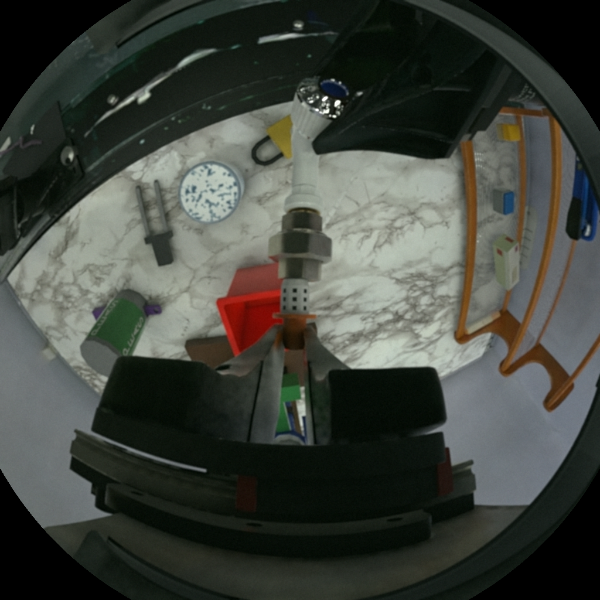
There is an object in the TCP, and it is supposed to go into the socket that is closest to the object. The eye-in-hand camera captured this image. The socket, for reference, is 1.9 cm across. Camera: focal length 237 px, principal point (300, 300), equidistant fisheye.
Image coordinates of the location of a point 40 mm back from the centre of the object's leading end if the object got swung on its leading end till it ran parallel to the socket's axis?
(293, 345)

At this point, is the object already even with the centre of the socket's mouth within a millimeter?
yes

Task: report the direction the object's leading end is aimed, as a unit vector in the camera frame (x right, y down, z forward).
[0.02, -1.00, 0.05]

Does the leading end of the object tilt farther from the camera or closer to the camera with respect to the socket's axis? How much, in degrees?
farther, 3.2°

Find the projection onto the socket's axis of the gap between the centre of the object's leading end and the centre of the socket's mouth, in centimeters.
0.0 cm

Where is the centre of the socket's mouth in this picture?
(299, 280)

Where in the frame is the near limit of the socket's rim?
(300, 279)

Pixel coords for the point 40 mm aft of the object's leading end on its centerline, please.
(294, 345)

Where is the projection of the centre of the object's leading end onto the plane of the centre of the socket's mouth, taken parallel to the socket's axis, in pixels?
(295, 279)
